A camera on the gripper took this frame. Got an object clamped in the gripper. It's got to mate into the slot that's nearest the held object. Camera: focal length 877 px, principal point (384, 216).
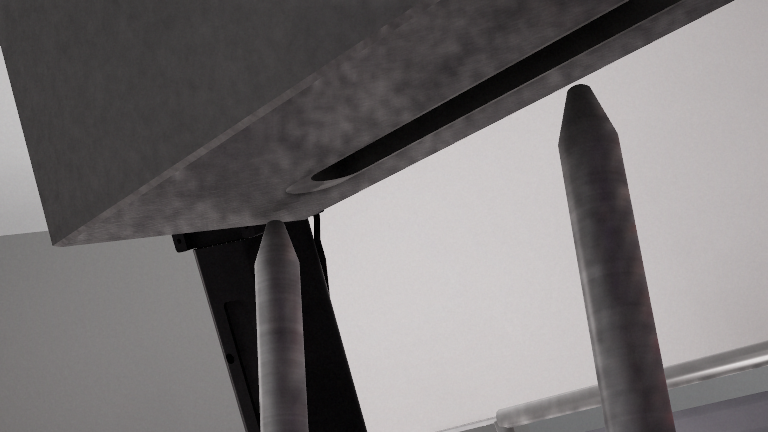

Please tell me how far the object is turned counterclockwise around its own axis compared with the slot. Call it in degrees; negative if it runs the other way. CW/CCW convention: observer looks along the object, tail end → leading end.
-1

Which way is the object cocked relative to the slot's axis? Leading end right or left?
Right

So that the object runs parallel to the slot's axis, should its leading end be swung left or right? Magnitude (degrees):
Left, 11°

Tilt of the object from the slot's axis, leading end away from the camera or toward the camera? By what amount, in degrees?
Away, 12°

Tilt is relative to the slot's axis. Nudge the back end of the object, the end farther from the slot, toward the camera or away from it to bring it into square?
Away from it

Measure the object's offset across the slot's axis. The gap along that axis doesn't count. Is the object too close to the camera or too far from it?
Too far

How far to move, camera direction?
12.4 mm toward the camera.

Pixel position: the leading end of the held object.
(405, 164)

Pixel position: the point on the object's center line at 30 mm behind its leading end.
(427, 378)

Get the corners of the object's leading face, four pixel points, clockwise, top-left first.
(259, 223), (583, 77), (598, 86), (276, 227)

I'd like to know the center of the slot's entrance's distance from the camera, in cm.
11.2 cm

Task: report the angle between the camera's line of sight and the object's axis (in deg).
67°

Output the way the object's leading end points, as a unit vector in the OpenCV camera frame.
[-0.08, -0.94, 0.34]

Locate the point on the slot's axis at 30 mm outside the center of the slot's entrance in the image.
(578, 316)

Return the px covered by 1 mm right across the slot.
8.1

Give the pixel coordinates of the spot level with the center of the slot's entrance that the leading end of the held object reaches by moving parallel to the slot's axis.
(398, 145)

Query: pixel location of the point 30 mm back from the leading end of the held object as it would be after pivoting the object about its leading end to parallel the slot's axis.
(474, 371)
